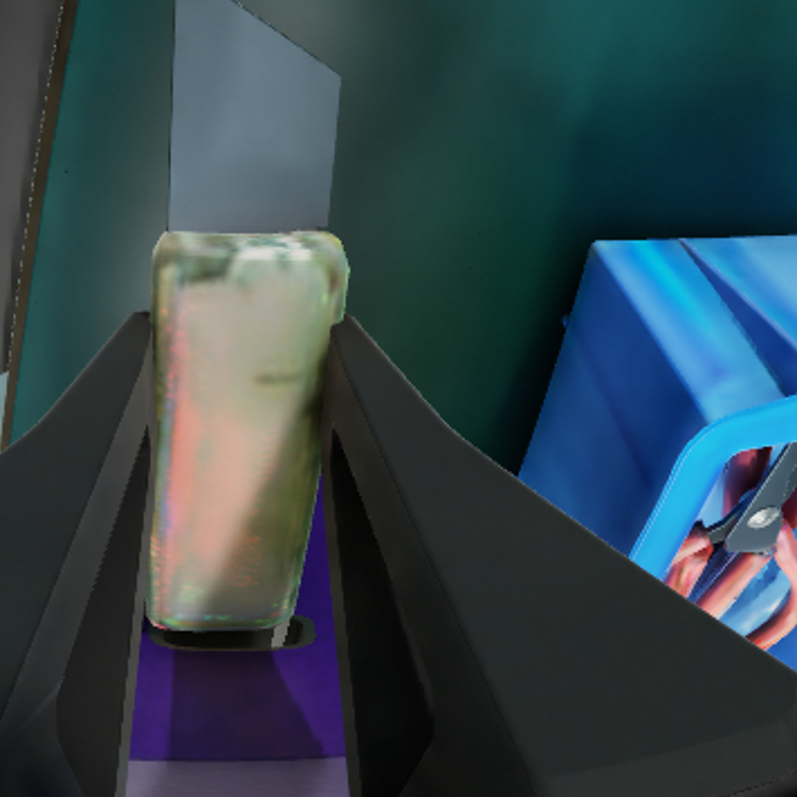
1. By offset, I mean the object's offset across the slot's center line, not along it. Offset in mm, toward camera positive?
1.8 mm
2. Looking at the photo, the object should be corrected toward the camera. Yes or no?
No
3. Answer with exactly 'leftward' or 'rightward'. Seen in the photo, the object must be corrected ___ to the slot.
rightward
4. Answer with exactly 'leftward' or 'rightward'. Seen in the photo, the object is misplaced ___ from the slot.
leftward
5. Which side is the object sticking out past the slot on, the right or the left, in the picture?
left
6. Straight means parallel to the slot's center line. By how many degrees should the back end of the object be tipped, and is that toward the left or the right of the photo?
2°, toward the right.
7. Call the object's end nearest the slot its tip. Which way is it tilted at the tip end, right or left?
right
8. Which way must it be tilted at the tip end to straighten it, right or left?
left
